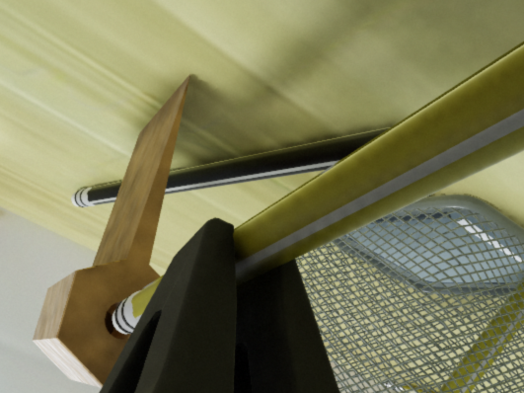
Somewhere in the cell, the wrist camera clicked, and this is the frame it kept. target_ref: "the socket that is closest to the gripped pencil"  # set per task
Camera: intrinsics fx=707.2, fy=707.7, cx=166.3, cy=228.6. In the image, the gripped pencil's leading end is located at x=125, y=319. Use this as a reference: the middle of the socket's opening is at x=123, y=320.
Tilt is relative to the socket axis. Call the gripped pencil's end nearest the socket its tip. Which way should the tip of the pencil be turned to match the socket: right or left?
Right
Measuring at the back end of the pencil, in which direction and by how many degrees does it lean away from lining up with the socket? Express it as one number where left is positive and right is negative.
-3°
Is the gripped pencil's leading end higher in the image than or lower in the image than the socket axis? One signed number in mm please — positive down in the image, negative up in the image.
-0.1
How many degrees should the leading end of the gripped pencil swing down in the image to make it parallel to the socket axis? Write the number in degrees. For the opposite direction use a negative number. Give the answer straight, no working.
-7
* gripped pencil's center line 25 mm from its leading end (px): x=161, y=299
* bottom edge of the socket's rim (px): x=123, y=339
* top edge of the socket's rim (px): x=123, y=301
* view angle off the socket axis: 13°
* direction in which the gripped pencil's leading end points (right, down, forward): [-0.33, 0.27, 0.90]
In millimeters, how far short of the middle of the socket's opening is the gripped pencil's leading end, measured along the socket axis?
Can't tell exactly when looking along the axis: roughly 0 to 5 mm. A side view would help.
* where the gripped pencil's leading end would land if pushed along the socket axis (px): x=123, y=320
